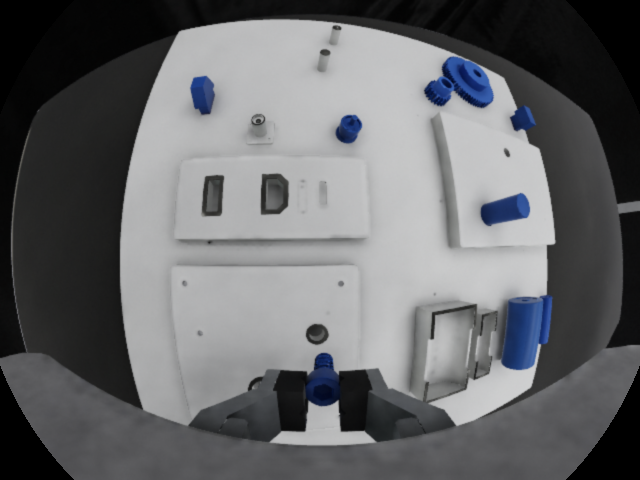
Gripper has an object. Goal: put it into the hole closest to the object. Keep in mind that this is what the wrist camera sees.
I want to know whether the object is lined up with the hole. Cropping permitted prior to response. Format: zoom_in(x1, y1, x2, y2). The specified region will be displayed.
zoom_in(270, 320, 370, 420)
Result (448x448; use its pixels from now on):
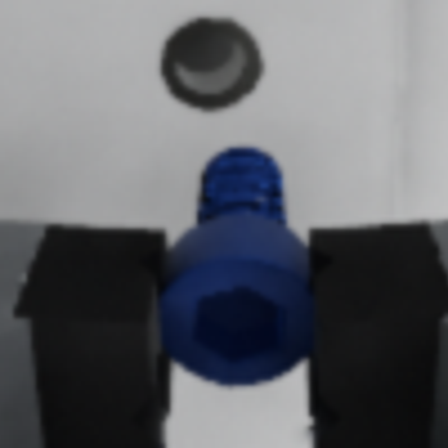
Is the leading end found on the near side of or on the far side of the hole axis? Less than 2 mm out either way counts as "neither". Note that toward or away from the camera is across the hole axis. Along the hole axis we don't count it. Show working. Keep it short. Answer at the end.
Leading end at [241, 180], hole at [211, 64]
Gap along the axis ≈ 28.2 mm
Pushed straight in, it lands at [210, 93]
Its miss has a component of 26.5 px to the far side
Scale that way ≈ 7.26 px/mm
Offset = 26.5 / 7.26 = 3.7 mm
So: Far side
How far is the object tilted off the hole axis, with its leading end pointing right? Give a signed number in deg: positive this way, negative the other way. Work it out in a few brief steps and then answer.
Leading end at [241, 180]
20 mm back along its center line: [239, 273]
If it were straight, that would be at [275, 270]
The difference has a component of 35.1 px left
At about 11.79 px/mm, that's 35.1 / 11.79 = 3.0 mm
Its rear end leans asin(3.0 / 20) = 9° that way, so its leading end points right
So: 9
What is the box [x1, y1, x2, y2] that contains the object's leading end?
[201, 144, 282, 215]
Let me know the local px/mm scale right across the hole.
7.9
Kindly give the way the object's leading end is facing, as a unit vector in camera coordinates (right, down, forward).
[0.03, 0.08, 1.00]
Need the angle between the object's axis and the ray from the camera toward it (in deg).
25°
